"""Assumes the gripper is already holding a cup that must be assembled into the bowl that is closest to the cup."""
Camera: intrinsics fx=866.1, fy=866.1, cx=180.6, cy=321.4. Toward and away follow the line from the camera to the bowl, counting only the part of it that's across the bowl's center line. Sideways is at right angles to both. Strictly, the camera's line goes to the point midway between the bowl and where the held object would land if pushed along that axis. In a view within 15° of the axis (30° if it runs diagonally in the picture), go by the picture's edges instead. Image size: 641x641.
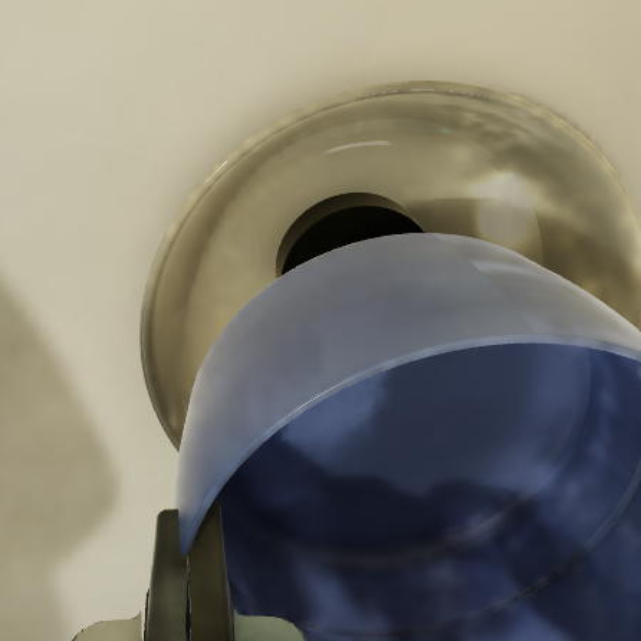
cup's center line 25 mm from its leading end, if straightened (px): [414, 473]

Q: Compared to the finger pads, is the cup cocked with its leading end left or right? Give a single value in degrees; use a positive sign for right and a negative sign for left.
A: -3

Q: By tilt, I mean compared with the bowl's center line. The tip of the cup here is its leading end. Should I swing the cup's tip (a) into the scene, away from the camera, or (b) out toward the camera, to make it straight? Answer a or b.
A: a

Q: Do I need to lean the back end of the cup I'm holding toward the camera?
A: Yes.
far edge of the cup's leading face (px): [450, 535]
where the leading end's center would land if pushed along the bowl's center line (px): [353, 337]
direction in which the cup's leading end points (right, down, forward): [-0.07, -0.51, 0.85]
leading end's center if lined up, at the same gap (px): [434, 412]
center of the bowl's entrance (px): [394, 338]
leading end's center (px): [386, 411]
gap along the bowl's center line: 38.6 mm

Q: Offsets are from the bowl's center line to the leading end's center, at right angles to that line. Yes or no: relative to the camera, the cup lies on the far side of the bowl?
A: No

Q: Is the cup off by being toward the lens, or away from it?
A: Toward the lens, 5.8 mm.
